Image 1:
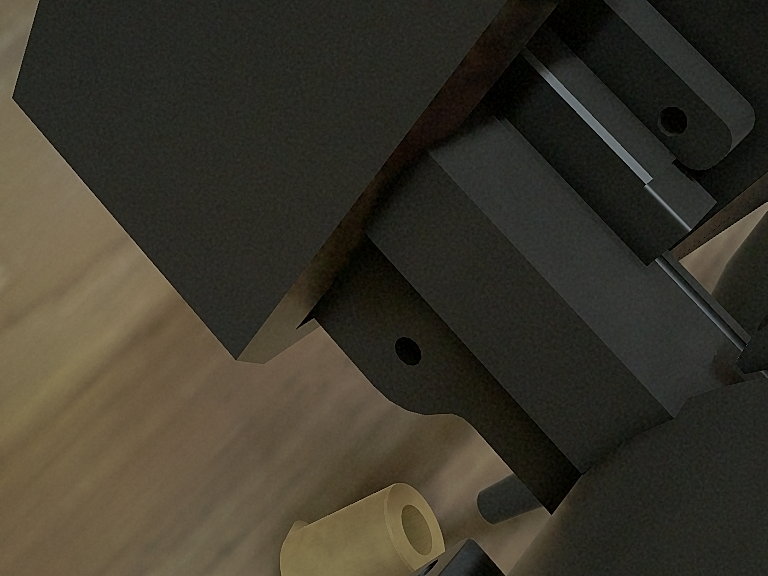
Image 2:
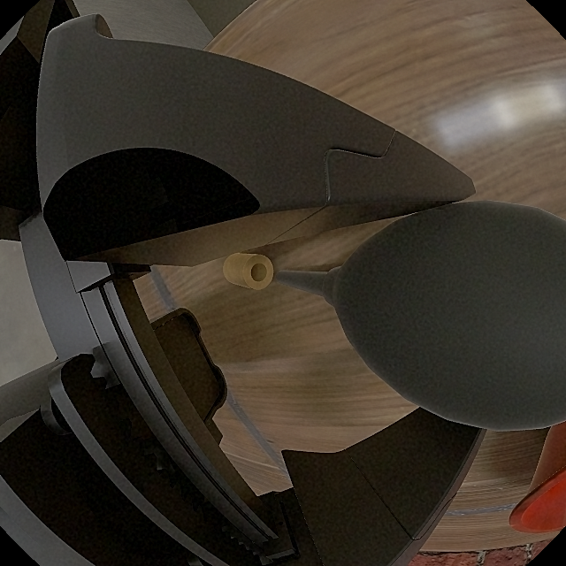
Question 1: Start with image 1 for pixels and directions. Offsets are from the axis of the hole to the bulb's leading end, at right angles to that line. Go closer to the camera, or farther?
Closer.
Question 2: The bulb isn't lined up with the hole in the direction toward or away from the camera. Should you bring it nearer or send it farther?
Nearer
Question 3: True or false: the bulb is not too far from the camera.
False
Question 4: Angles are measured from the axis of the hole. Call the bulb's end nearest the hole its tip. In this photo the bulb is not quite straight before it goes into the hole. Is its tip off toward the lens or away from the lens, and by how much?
Away from the lens, 3°
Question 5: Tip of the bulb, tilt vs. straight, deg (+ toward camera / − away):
-3°
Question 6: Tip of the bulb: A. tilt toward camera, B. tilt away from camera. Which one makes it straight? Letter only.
A
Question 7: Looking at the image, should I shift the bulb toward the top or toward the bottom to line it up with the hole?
Shift it toward the top of the image.
